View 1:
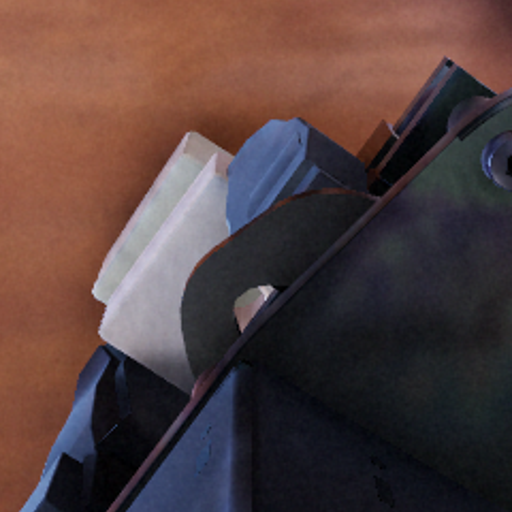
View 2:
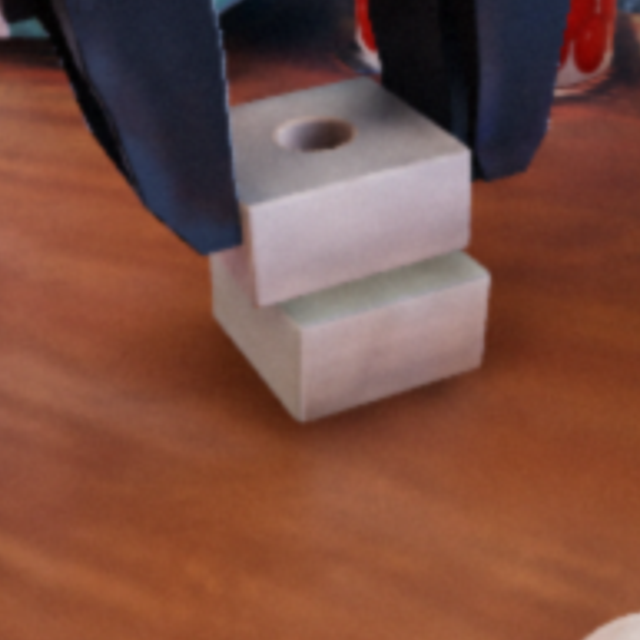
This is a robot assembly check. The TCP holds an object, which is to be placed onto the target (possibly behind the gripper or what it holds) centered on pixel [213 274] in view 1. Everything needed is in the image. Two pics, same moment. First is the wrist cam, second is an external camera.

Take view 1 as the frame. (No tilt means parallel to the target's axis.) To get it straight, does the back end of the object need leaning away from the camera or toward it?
Away from the camera
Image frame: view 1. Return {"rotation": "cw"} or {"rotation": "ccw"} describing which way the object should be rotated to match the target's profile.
{"rotation": "ccw"}
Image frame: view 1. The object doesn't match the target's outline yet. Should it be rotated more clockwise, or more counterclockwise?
It should be rotated more counterclockwise.
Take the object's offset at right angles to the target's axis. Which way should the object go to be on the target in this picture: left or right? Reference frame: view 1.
left
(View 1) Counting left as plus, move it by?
3.8 mm
